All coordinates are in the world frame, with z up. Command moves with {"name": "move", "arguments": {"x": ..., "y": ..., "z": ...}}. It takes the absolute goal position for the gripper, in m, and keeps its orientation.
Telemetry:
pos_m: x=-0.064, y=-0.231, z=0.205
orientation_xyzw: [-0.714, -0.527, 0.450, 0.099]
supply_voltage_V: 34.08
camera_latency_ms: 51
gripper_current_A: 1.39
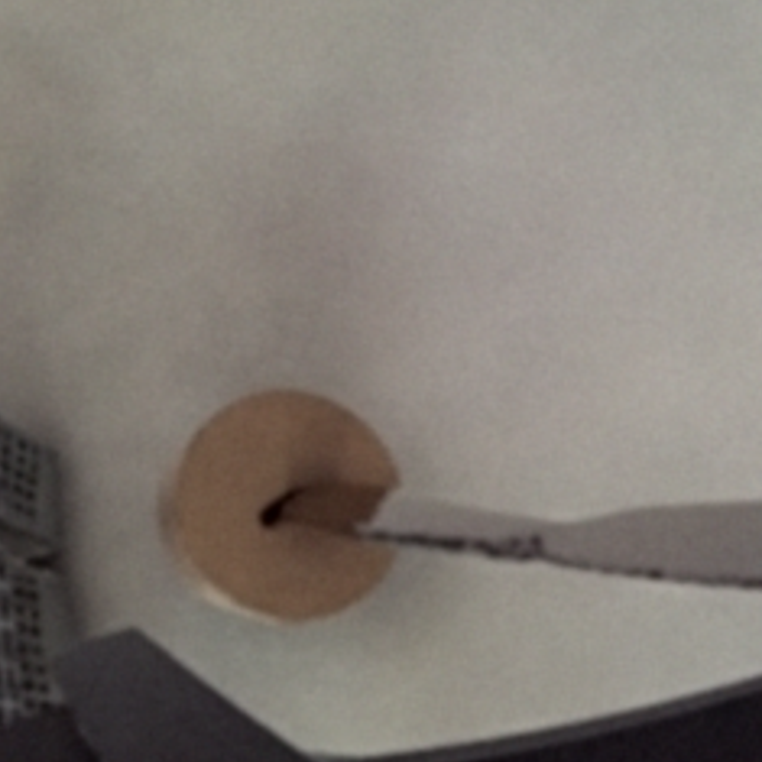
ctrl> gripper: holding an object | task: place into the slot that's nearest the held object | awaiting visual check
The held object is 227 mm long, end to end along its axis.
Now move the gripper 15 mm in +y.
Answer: {"name": "move", "arguments": {"x": -0.064, "y": -0.216, "z": 0.205}}
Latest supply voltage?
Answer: 34.08 V
